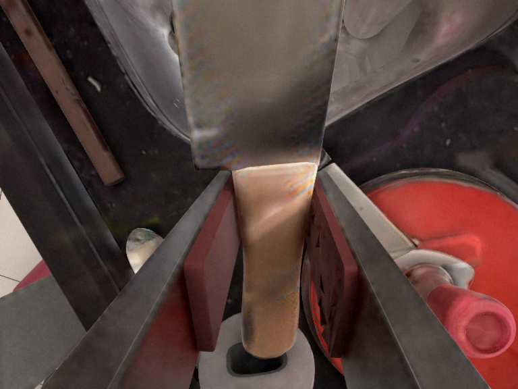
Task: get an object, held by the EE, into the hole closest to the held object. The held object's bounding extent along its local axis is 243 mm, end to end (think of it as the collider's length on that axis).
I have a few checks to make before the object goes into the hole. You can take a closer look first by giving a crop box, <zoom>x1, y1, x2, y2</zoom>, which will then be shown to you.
<zoom>100, 119, 370, 389</zoom>
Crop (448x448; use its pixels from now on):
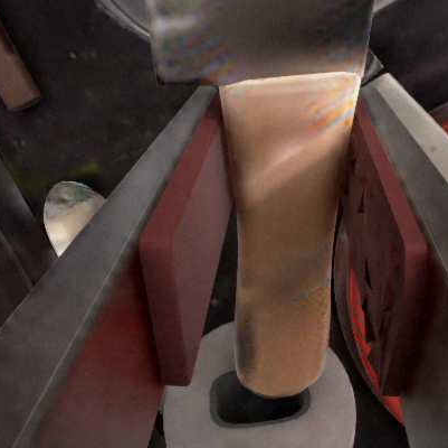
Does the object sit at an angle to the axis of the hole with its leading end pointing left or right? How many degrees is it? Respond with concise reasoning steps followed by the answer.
Leading end at [279, 375]
50 mm back along its center line: [280, 292]
If it were straight, that would be at [280, 253]
The difference has a component of 0.9 px left
At about 3.81 px/mm, that's 0.9 / 3.81 = 0.2 mm
Its rear end leans asin(0.2 / 50) = 0° that way
Answer: 0°
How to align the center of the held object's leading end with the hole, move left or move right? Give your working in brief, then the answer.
Leading end at [279, 375], hole at [259, 394]
Gap along the axis ≈ 5.6 mm
Pushed straight in, it lands at [279, 387]
Its miss has a component of 19.5 px right
Scale that way ≈ 3.05 px/mm
Offset = 19.5 / 3.05 = 6.4 mm
Answer: Left
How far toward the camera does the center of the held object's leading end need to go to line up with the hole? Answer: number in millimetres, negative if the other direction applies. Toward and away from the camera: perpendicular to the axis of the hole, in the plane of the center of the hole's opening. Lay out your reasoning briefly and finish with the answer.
Leading end at [279, 375], hole at [259, 394]
Gap along the axis ≈ 5.6 mm
Pushed straight in, it lands at [279, 387]
Its miss has a component of 7.1 px away from the camera
Scale that way ≈ 3.07 px/mm
Offset = 7.1 / 3.07 = 2.3 mm
Answer: 2.3
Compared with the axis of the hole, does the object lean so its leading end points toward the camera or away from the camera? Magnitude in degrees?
Away, 14°
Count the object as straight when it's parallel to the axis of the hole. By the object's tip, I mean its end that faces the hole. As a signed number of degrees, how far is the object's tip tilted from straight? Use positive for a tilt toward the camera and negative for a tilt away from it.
-14°
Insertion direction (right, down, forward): [0.01, 0.92, 0.39]
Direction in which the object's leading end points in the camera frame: [0.02, 0.79, 0.61]
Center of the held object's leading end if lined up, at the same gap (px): [259, 383]
